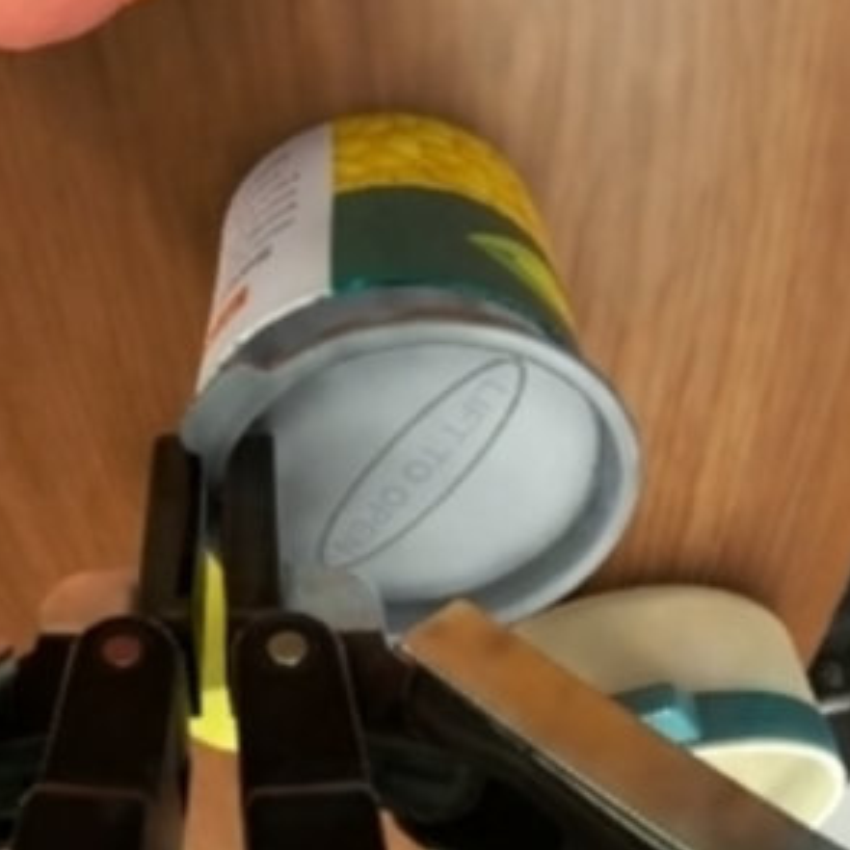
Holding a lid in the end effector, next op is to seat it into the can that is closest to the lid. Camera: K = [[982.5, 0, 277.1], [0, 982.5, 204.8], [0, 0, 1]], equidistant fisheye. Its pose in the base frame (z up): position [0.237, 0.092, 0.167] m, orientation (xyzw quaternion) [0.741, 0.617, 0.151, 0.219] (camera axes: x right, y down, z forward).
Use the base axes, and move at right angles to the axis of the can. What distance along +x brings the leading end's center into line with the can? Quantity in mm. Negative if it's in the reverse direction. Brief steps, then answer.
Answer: Move right ≈ -2.7 mm, along [0.06, 1.00, 0.00]
Move to the far side ≈ 0.1 mm, along [1.00, -0.06, 0.00]
x: -2.7 × 0.06 + 0.1 × 1.0 = -0.1 mm
Final answer: -0.1
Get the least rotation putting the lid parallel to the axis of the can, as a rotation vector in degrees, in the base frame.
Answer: [1, 6, 0]
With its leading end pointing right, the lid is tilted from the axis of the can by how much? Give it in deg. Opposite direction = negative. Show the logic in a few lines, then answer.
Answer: Leading end at [416, 469]
10 mm back along its center line: [421, 513]
If it were straight, that would be at [420, 518]
The difference has a component of 1.4 px right
At about 6.85 px/mm, that's 1.4 / 6.85 = 0.2 mm
Its rear end leans asin(0.2 / 10) = 1° that way, so its leading end points left
Final answer: -1
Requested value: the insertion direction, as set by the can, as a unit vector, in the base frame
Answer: [0.00, 0.00, -1.00]
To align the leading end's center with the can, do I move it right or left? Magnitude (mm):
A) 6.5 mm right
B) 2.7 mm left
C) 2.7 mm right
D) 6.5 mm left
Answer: B
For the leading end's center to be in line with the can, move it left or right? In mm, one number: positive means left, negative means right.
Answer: 2.7
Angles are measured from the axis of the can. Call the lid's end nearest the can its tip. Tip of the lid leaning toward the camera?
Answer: No
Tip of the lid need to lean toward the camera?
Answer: Yes
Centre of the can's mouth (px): [397, 444]
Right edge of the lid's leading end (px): [608, 447]
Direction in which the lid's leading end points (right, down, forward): [0.04, -0.42, 0.91]
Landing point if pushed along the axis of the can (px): [414, 442]
